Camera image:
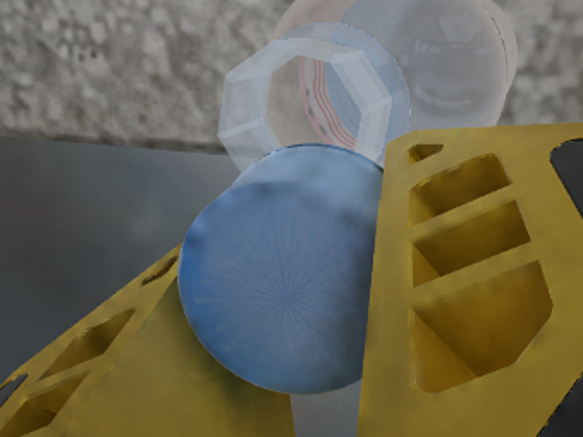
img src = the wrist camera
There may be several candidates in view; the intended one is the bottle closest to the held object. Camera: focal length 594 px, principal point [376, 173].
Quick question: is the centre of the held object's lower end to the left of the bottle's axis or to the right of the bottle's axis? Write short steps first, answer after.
Leading end at [322, 239], bottle at [291, 124]
Gap along the axis ≈ 4.1 mm
Pushed straight on, it lands at [329, 231]
Its miss has a component of 35.3 px to the right
Scale that way ≈ 5.83 px/mm
Offset = 35.3 / 5.83 = 6.1 mm
Final answer: Right
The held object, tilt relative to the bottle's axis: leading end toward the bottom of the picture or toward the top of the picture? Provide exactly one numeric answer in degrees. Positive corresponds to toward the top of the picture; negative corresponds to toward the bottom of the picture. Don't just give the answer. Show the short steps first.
Leading end at [322, 239]
10 mm back along its center line: [304, 268]
If it were straight, that would be at [299, 263]
The difference has a component of 3.8 px toward the bottom of the picture
At about 6.54 px/mm, that's 3.8 / 6.54 = 0.6 mm
Its tail end leans asin(0.6 / 10) = 3° that way, so its leading end points toward the top of the picture
Final answer: +3
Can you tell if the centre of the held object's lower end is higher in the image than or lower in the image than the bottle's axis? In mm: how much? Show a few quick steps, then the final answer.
Leading end at [322, 239], bottle at [291, 124]
Gap along the axis ≈ 4.1 mm
Pushed straight on, it lands at [329, 231]
Its miss has a component of 104.8 px toward the bottom of the picture
Scale that way ≈ 5.96 px/mm
Offset = 104.8 / 5.96 = 17.6 mm
Final answer: Lower, 17.6 mm
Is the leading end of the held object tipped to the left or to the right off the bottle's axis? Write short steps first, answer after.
Leading end at [322, 239]
10 mm back along its center line: [304, 268]
If it were straight, that would be at [299, 263]
The difference has a component of 4.9 px to the right
At about 6.64 px/mm, that's 4.9 / 6.64 = 0.7 mm
Its tail end leans asin(0.7 / 10) = 4° that way, so its leading end points to the left
Final answer: Left
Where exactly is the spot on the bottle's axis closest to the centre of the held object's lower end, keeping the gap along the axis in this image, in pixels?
[281, 128]
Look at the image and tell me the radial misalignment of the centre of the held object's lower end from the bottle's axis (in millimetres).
18.6 mm
